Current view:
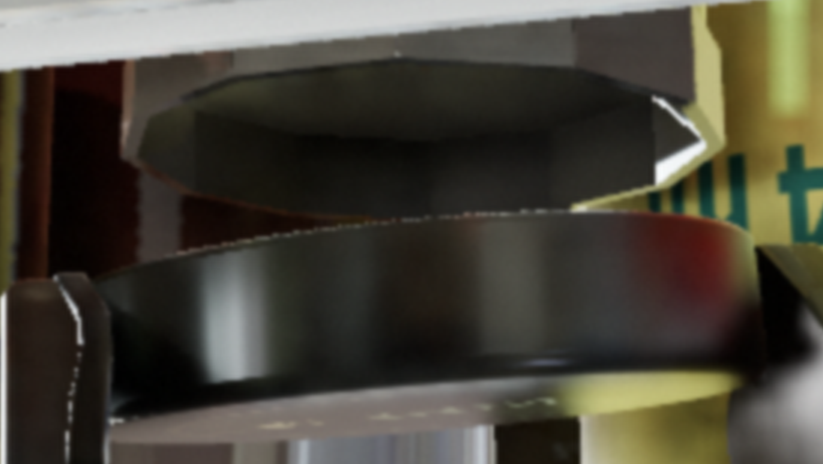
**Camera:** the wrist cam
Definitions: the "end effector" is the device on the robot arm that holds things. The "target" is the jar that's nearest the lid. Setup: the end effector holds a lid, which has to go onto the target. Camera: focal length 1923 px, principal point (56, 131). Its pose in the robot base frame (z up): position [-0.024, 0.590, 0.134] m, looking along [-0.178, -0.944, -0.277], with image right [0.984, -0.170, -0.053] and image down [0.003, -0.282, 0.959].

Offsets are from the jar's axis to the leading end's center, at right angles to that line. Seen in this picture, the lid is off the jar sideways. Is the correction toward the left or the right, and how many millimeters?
Toward the right, 1.2 mm
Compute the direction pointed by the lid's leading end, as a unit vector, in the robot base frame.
[-0.11, 0.07, -0.99]
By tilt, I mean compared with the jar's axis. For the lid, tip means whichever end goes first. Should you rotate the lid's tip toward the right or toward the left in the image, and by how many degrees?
Toward the right, 6°
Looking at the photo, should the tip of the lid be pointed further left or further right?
It should be pointed further right.
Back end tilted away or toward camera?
away
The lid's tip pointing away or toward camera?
toward
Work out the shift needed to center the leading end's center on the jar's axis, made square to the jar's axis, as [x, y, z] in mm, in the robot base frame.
[1.2, 0.1, 0.0]
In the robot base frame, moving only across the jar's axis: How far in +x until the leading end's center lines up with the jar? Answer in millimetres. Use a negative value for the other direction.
1.2
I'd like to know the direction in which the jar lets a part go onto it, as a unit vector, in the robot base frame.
[0.00, 0.00, -1.00]
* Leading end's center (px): (397, 275)
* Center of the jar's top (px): (412, 155)
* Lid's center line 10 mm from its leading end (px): (410, 389)
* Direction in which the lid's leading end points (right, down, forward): [-0.07, -0.97, 0.23]
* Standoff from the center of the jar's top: 10.9 mm
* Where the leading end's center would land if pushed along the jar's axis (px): (398, 155)
